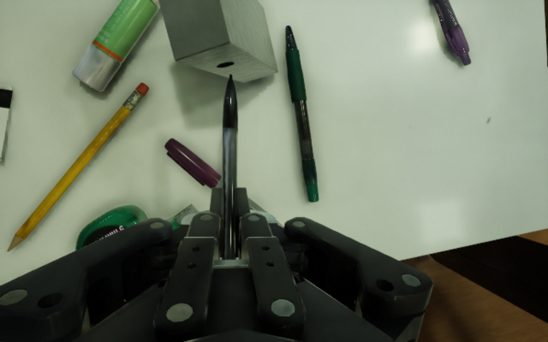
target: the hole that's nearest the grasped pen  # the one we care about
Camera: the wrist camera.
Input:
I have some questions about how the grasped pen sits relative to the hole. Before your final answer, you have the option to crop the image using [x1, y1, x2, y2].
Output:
[190, 20, 290, 120]
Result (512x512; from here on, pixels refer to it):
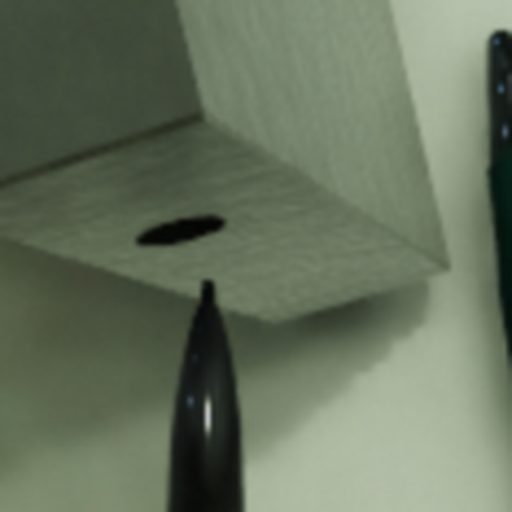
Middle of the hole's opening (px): [181, 231]
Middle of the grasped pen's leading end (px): [208, 281]
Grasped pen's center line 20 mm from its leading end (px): [206, 474]
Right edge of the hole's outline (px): [226, 221]
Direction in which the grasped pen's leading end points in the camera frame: [0.03, -0.99, -0.10]
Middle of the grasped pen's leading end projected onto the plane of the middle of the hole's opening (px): [195, 227]
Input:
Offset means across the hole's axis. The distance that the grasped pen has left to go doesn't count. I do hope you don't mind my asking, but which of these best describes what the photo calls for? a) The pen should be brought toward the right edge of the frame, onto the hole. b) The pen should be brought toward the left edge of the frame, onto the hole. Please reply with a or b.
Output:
b
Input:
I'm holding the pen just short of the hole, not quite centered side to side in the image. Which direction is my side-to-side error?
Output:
Rightward.
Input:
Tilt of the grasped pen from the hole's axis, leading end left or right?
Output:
Right
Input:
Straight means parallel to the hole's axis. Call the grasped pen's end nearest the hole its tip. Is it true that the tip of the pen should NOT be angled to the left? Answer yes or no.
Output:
no
